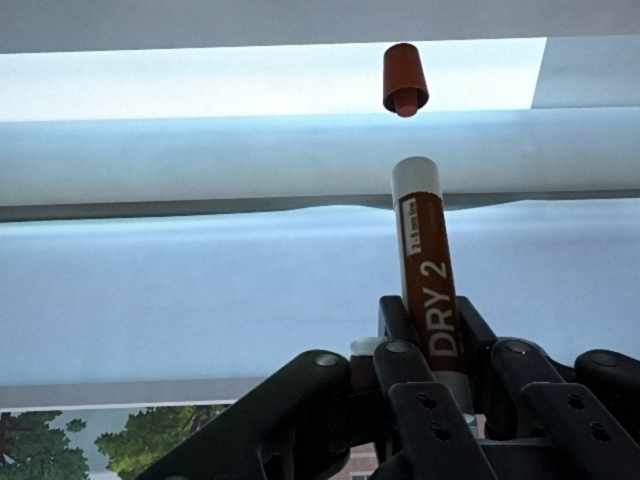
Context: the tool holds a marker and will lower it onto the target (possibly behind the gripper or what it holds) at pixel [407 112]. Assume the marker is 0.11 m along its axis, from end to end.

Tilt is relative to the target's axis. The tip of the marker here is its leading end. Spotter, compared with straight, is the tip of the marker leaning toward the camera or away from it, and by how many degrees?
Away from the camera, 14°
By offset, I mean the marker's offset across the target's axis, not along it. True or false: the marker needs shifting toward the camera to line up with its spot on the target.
False
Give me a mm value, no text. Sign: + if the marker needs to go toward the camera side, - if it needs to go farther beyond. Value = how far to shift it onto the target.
-3.6
